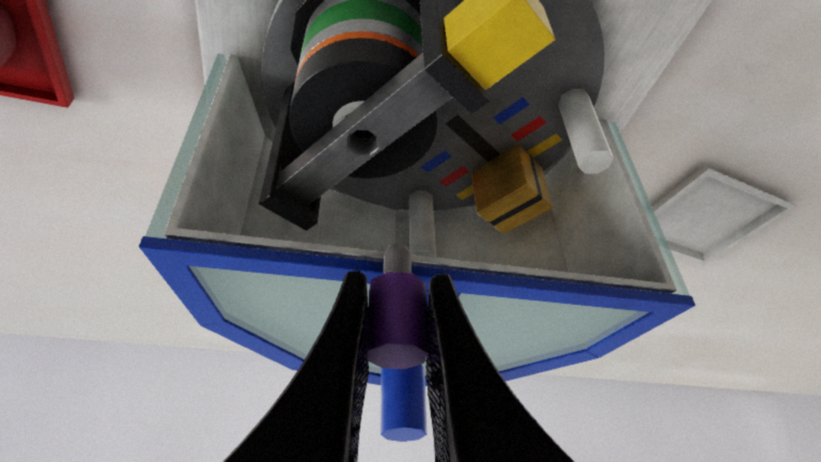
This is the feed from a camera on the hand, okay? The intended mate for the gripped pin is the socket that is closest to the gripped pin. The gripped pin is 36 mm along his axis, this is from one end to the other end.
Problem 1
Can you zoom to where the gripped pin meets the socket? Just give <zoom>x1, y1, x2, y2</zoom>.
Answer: <zoom>310, 110, 560, 360</zoom>
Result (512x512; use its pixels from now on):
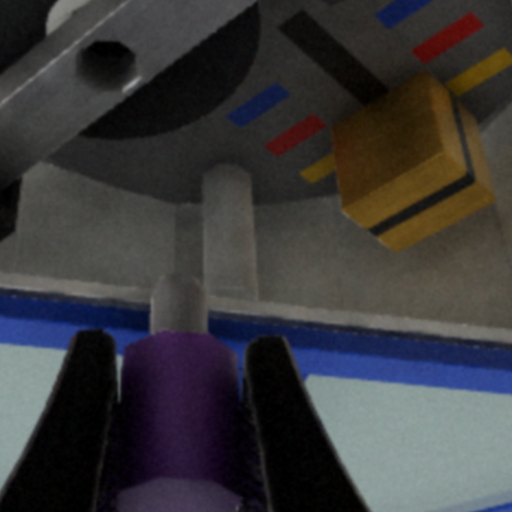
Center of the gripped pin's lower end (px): (178, 281)
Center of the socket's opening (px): (107, 67)
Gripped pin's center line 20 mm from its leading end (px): (178, 397)
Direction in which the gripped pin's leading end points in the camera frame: [-0.01, -0.79, 0.61]
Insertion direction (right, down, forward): [-0.02, -0.78, 0.63]
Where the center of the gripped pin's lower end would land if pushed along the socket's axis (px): (178, 113)
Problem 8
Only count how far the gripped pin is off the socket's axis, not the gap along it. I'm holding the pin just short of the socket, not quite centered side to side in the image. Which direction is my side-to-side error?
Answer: Rightward.
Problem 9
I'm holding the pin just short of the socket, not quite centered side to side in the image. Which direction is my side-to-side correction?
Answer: Leftward.
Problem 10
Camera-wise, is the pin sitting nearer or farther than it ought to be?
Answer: farther
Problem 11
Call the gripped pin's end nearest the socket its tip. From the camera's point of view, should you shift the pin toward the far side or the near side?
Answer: The near side
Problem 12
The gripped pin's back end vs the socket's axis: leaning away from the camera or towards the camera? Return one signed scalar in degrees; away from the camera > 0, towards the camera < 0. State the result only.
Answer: 1
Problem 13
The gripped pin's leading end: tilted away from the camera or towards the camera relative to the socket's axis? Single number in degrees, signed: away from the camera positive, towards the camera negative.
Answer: -1
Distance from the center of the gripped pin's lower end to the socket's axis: 15.6 mm
